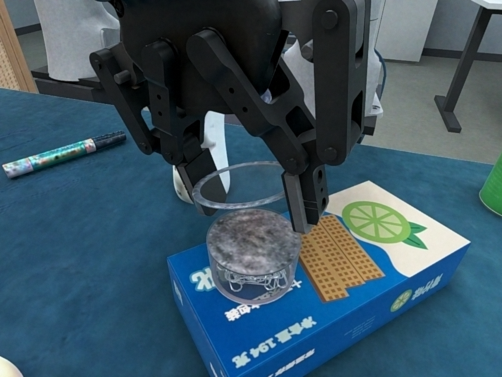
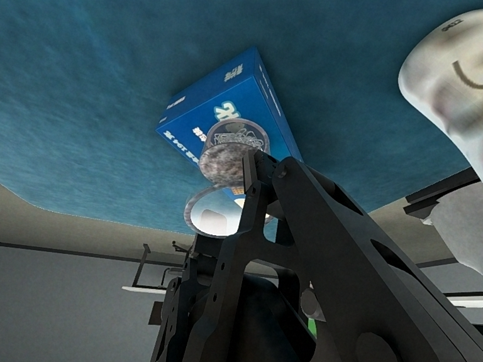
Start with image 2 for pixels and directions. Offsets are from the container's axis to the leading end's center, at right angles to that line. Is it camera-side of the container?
Yes.
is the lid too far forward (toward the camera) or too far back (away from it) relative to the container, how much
too far forward, 4 mm
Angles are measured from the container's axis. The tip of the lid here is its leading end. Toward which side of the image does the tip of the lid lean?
Left
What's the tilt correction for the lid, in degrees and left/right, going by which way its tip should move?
11° right
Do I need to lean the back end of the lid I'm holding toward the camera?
No.
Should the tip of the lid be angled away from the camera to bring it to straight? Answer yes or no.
no
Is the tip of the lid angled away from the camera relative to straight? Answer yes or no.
yes
